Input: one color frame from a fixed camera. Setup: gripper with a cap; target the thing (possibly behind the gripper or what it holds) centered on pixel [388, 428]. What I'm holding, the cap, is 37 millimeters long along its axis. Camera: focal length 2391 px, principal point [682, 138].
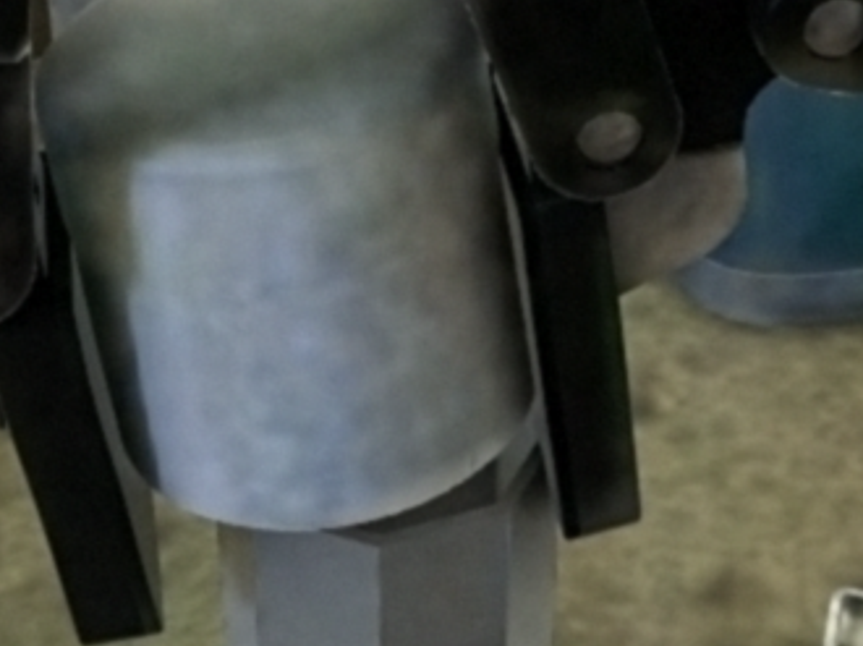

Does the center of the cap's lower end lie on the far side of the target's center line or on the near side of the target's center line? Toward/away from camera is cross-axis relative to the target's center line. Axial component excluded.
near side

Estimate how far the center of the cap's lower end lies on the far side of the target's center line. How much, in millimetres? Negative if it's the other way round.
-2.2

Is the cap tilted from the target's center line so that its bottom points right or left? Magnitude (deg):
right, 7°

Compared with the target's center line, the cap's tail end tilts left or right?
left
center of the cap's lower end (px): [333, 405]
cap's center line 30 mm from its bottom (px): [276, 106]
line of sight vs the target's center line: 50°
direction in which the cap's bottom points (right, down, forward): [0.07, 0.84, 0.54]
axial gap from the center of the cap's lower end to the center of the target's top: 4.6 mm
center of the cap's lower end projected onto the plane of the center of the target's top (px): [334, 446]
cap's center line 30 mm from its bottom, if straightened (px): [325, 106]
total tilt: 7°
